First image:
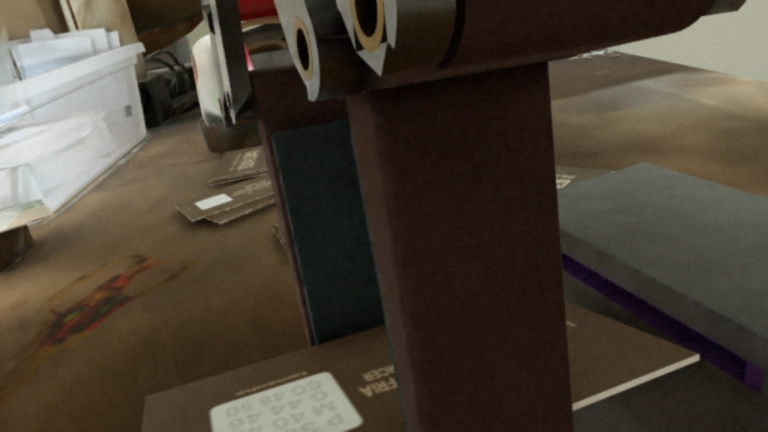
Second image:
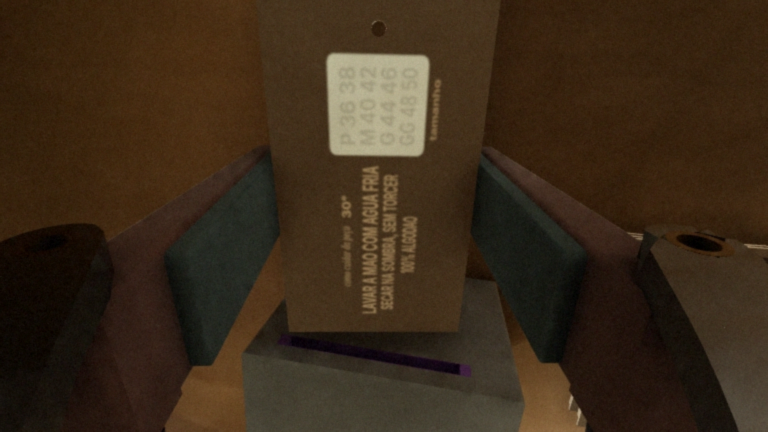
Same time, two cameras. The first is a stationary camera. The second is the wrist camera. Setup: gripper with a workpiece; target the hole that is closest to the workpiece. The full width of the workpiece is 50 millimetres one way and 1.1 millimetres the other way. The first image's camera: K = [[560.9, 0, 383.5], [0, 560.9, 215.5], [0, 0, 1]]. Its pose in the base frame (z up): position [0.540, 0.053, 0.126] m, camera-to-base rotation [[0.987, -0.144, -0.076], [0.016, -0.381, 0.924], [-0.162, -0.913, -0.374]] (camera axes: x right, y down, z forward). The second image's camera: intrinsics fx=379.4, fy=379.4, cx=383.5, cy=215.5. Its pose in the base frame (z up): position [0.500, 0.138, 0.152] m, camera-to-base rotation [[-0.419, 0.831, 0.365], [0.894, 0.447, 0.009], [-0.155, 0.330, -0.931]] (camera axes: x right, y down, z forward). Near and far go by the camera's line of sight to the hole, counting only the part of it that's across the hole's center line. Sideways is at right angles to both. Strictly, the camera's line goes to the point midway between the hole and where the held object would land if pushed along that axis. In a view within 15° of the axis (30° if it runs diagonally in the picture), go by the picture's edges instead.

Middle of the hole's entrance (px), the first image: (628, 301)
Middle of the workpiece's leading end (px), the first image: (592, 314)
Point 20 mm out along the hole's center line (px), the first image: (546, 332)
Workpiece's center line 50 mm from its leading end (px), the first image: (363, 391)
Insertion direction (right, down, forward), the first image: [0.93, -0.27, 0.26]
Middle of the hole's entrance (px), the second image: (372, 354)
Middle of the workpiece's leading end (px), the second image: (374, 330)
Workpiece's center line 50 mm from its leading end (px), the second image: (376, 168)
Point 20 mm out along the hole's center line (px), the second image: (376, 298)
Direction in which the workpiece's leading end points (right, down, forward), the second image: [-0.02, 0.91, 0.41]
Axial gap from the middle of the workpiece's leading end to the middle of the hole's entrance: 8.9 mm
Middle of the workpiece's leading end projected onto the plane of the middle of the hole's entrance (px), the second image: (372, 354)
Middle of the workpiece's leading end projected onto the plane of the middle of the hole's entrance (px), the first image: (628, 300)
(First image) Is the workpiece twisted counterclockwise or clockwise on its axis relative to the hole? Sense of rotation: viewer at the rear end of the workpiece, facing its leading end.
Counterclockwise
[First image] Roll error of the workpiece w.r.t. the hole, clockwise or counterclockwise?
Counterclockwise
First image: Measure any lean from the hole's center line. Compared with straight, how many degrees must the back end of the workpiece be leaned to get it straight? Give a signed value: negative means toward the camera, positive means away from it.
+4°
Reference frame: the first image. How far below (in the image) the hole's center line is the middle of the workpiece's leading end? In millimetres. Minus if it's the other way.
-0.1
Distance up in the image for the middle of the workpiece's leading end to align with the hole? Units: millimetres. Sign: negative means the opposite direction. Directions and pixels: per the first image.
-0.1
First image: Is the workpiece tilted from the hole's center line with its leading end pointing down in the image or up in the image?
Down
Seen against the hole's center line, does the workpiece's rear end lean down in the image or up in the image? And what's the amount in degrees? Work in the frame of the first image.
Up, 2 degrees
